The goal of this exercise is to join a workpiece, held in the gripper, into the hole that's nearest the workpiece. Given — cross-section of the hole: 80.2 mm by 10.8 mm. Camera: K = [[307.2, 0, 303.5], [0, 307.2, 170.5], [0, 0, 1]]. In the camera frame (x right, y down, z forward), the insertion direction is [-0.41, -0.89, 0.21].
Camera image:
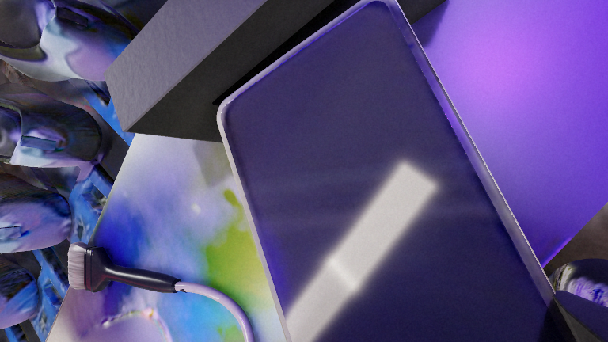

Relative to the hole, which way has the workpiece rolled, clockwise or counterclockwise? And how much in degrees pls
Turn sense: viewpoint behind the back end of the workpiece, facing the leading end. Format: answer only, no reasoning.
0.4° clockwise

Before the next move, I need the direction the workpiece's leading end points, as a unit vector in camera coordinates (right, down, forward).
[-0.34, -0.91, 0.24]

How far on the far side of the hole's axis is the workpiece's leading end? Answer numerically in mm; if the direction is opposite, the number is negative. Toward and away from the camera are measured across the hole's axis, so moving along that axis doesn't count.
-2

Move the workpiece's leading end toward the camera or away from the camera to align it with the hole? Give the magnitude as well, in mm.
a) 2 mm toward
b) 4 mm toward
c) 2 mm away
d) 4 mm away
c

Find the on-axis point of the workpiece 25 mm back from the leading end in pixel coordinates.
(315, 114)

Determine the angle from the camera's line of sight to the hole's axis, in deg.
57.3

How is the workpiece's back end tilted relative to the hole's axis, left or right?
Left

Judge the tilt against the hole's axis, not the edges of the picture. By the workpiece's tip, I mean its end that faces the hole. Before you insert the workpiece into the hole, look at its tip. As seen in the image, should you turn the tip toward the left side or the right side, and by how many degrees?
The left side, 3.9 degrees

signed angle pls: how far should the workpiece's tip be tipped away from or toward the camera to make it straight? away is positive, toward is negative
-2.4°

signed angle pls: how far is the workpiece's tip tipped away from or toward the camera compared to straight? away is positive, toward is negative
+2.4°

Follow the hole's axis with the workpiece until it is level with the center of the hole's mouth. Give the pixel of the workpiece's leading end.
(287, 47)

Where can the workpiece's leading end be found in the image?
(291, 56)

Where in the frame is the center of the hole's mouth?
(290, 48)
